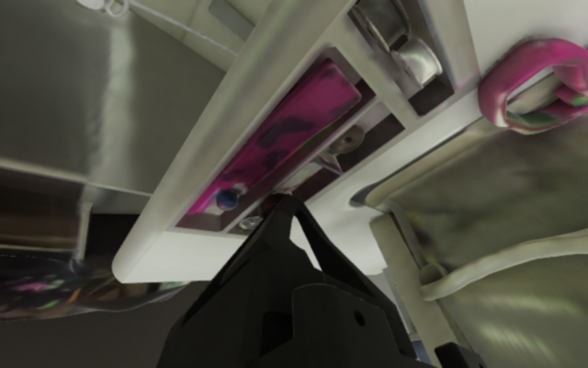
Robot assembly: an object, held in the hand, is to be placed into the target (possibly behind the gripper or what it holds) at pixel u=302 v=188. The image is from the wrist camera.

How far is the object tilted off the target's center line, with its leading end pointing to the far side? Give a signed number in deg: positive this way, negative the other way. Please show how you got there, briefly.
If it were straight, the object would be seen about 60° from end-on
It's seen about 48° from end-on
Its rear end leans 60 - 48 = 12° to the near side, so its leading end points to the far side
So: 12
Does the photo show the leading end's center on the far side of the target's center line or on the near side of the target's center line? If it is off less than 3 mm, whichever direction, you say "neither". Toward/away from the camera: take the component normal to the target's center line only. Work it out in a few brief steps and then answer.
Leading end at (276, 204), target at (302, 188)
Gap along the axis ≈ 4.0 mm
Pushed straight in, it lands at (275, 199)
Its miss has a component of 4.5 px to the far side
Scale that way ≈ 0.79 px/mm
Offset = 4.5 / 0.79 = 5.7 mm
So: far side
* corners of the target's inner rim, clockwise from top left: (264, 200), (311, 160), (341, 175), (295, 208)
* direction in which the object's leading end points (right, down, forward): [-0.21, -0.66, 0.72]
